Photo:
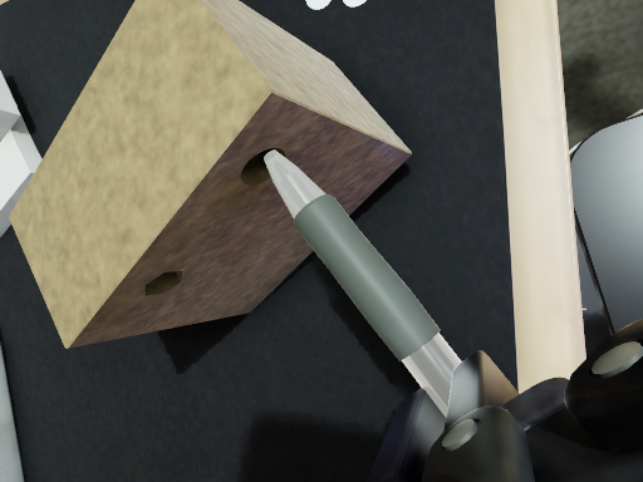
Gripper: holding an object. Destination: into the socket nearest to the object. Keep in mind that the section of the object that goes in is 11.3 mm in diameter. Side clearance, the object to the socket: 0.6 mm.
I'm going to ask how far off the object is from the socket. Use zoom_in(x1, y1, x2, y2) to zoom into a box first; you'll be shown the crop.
zoom_in(170, 70, 380, 280)
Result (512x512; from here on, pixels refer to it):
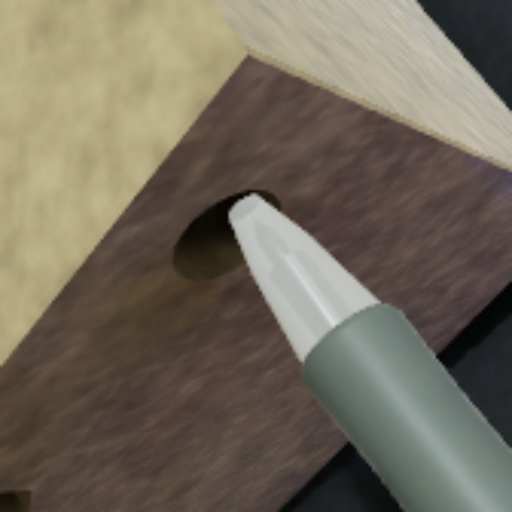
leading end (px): [244, 207]
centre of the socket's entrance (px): [227, 236]
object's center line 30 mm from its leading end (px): [427, 448]
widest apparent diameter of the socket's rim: 126 px
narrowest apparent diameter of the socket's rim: 66 px
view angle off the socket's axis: 59°
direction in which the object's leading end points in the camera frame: [-0.59, -0.77, 0.24]
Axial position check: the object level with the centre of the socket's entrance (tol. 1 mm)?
yes
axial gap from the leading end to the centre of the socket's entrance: 0.5 mm
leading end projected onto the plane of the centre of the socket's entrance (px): [241, 204]
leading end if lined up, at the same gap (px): [230, 240]
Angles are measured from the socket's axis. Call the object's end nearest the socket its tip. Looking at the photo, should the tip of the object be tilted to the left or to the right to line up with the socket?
To the right.
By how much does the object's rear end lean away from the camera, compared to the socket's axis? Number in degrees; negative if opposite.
6
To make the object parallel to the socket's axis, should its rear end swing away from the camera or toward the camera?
toward
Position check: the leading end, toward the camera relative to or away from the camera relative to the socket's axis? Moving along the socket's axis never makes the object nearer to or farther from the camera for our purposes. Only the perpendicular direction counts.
toward
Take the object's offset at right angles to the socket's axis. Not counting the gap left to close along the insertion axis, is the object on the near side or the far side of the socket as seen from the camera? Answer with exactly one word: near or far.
near
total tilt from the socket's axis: 6°
